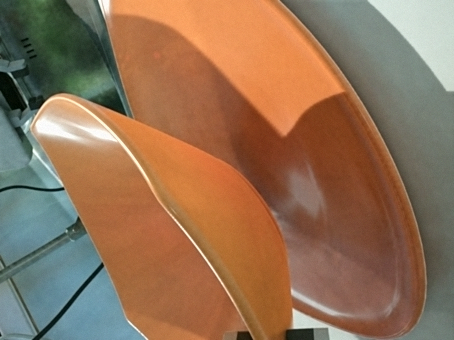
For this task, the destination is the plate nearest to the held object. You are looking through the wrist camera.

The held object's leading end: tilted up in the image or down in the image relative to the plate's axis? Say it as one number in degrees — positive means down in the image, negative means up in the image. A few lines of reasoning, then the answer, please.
Leading end at [233, 221]
50 mm back along its center line: [161, 271]
If it were straight, that would be at [162, 276]
The difference has a component of 4.7 px up in the image
At about 1.95 px/mm, that's 4.7 / 1.95 = 2.4 mm
Its tail end leans asin(2.4 / 50) = 3° that way, so its leading end points down in the image
=> +3
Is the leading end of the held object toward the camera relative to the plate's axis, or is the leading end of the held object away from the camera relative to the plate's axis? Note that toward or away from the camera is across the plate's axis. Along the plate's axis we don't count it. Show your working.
Leading end at [233, 221], plate at [222, 165]
Gap along the axis ≈ 16.8 mm
Pushed straight in, it lands at [254, 205]
Its miss has a component of 3.0 px toward the camera
Scale that way ≈ 0.72 px/mm
Offset = 3.0 / 0.72 = 4.2 mm
=> toward
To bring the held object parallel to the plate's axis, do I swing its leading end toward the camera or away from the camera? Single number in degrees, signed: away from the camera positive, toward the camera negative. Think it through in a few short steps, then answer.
If it were straight, the held object would be seen about 68° from end-on
It's seen about 64° from end-on
Its tail end leans 68 - 64 = 4° toward the camera, so its leading end points away from the camera
=> -4
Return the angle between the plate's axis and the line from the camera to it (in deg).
65
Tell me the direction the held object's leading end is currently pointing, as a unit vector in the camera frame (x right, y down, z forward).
[0.75, -0.45, 0.48]
